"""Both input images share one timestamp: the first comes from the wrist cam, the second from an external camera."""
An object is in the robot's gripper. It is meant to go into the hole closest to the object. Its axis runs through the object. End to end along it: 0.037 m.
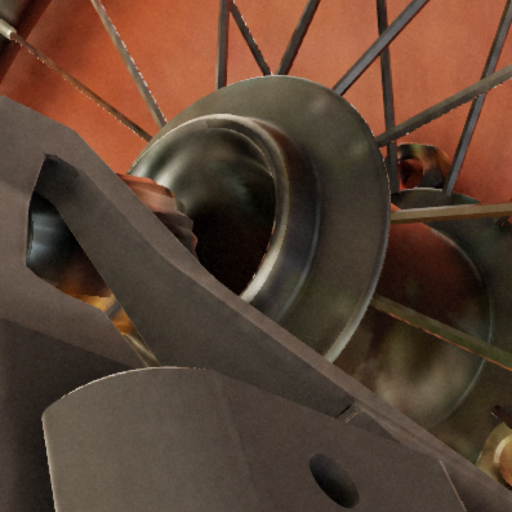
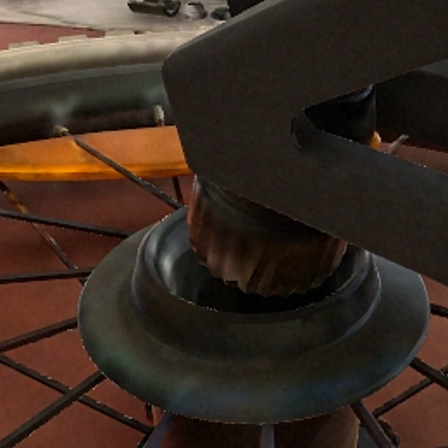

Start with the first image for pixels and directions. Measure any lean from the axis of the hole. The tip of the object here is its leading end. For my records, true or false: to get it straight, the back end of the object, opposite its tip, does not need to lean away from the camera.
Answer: False
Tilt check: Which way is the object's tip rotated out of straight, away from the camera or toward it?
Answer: The tip is rotated 7.3° away from the camera.
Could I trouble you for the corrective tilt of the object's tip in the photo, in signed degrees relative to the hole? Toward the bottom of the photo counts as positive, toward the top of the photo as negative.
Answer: +11.8°
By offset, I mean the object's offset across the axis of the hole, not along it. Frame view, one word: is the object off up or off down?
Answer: down
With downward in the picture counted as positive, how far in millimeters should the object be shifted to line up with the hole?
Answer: -7 mm
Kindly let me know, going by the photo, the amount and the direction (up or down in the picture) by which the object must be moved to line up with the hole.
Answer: Up, 7 mm
